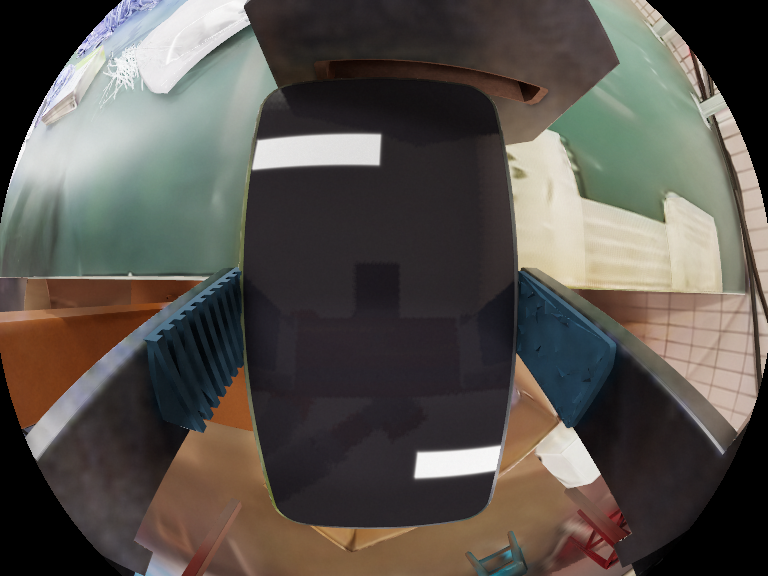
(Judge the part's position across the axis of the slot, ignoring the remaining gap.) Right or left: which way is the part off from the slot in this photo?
It's off to the left.

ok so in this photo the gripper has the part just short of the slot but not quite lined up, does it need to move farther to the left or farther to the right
farther to the right

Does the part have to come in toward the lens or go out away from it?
out
